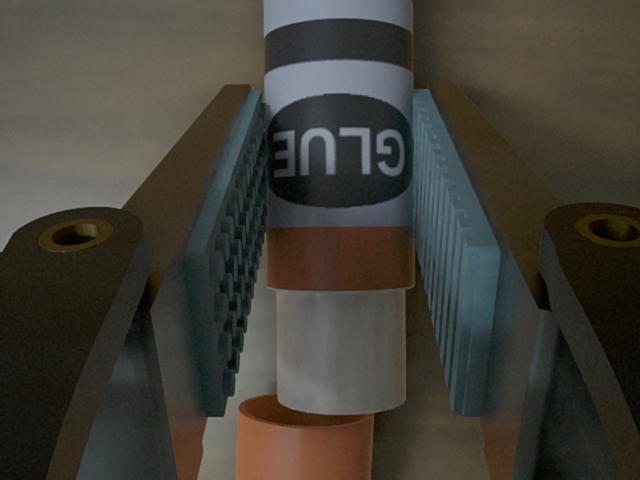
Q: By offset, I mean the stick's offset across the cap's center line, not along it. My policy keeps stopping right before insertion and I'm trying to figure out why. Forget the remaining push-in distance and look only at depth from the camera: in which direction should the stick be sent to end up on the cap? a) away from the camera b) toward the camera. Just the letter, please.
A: a
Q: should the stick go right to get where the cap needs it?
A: no
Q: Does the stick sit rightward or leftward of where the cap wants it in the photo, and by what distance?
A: Rightward, 6.4 mm
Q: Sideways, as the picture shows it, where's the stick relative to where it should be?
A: Too far right
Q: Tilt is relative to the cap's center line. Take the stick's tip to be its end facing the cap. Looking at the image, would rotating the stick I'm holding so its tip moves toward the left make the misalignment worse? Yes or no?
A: No
